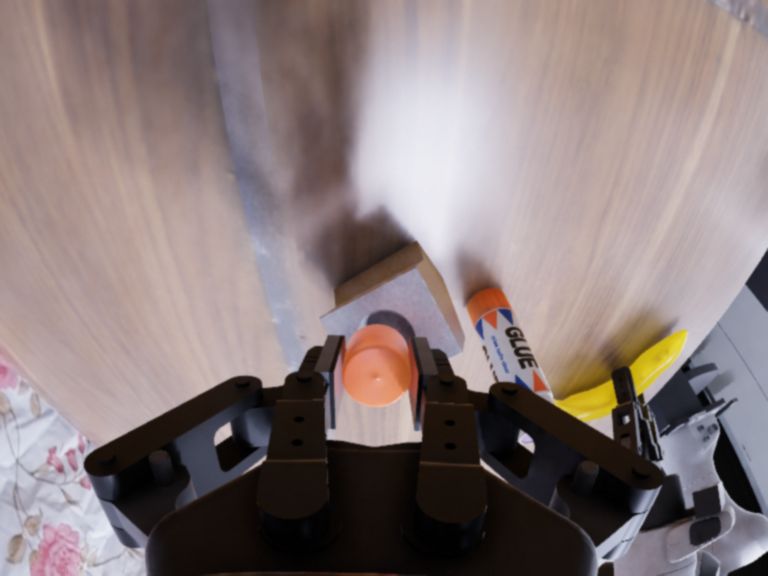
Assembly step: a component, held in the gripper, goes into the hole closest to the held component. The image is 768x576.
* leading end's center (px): (377, 354)
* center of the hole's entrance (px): (385, 338)
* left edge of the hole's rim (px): (357, 336)
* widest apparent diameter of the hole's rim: 60 px
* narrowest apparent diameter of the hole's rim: 54 px
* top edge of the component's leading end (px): (377, 324)
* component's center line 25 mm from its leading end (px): (376, 378)
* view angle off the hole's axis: 24 degrees
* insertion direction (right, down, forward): [0.25, -0.20, 0.95]
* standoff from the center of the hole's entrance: 15 mm
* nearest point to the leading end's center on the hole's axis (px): (377, 349)
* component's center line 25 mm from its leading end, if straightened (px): (359, 377)
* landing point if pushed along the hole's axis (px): (385, 342)
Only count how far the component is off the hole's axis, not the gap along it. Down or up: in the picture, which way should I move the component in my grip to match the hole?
up
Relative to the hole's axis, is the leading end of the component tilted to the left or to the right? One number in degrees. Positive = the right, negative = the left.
-15
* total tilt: 15 degrees
